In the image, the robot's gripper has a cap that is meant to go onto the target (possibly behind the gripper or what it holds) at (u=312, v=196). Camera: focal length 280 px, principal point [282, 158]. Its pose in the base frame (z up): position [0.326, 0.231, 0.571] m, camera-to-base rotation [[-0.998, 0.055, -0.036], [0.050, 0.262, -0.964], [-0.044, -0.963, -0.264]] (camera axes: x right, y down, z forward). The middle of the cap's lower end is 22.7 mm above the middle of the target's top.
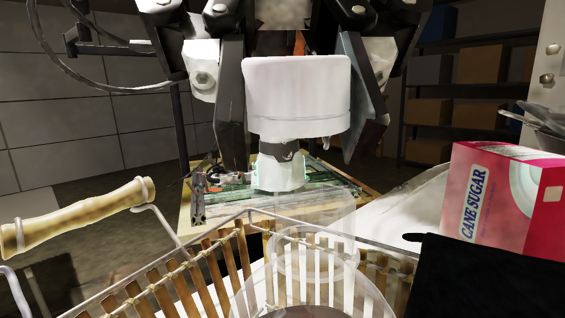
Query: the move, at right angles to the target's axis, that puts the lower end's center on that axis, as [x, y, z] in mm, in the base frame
[-4.4, 1.8, 0.0]
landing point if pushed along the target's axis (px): [298, 194]
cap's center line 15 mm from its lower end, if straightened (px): [294, 72]
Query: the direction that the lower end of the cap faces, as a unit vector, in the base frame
[0.01, -0.08, -1.00]
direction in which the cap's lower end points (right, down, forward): [0.03, 0.94, 0.34]
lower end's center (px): [295, 124]
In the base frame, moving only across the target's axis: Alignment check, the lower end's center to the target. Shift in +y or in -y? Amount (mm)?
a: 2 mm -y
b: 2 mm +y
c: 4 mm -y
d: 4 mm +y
b
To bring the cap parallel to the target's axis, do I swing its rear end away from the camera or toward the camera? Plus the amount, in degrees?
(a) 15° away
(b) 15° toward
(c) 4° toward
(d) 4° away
d
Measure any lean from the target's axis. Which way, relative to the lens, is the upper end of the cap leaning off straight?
Toward the lens
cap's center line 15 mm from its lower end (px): [295, 72]
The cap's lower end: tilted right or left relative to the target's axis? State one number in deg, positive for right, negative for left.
-1
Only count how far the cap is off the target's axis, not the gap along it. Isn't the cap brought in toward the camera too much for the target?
No
